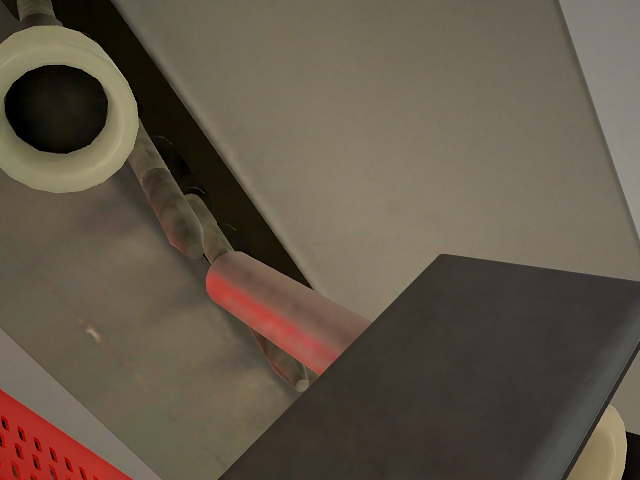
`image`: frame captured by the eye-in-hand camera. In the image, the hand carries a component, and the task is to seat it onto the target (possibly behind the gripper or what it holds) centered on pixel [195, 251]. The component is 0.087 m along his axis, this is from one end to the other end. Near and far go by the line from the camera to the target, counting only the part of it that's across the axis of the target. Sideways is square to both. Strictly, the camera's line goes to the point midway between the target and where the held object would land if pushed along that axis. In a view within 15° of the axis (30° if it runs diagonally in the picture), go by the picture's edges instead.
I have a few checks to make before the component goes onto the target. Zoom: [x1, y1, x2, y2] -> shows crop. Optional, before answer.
[160, 210, 330, 380]
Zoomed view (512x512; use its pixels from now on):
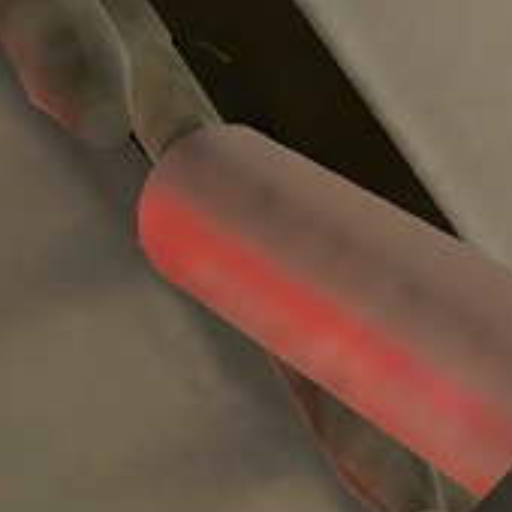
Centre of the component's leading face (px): (215, 206)
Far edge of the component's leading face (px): (252, 271)
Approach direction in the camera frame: [-0.36, -0.37, 0.85]
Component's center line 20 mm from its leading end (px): (360, 296)
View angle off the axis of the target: 26°
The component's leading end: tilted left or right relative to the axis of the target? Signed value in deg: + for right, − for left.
-14
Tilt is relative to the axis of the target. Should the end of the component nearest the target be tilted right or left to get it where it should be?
right
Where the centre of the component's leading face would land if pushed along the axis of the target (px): (156, 109)
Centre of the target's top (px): (106, 124)
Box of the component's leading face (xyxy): [138, 124, 290, 287]
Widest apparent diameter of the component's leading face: 174 px
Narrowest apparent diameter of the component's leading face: 143 px
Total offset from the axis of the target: 4 mm
